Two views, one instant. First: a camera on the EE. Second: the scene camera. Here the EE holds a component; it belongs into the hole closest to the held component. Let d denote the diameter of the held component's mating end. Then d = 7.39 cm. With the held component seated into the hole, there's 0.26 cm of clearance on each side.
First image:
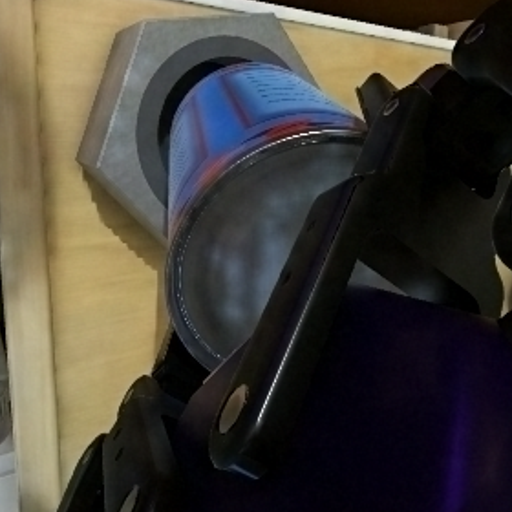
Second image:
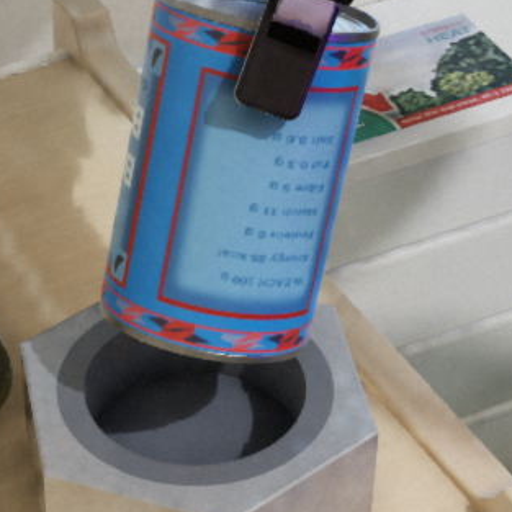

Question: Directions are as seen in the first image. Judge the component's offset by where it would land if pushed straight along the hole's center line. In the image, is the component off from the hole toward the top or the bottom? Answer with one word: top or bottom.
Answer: bottom
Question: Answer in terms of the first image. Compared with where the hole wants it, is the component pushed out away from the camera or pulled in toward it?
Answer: Pulled in
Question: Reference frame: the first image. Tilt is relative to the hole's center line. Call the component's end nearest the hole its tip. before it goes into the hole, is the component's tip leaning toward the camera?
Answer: no
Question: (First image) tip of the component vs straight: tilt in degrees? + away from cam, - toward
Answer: +20°
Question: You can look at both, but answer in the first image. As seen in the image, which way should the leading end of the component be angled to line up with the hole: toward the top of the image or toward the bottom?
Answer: bottom
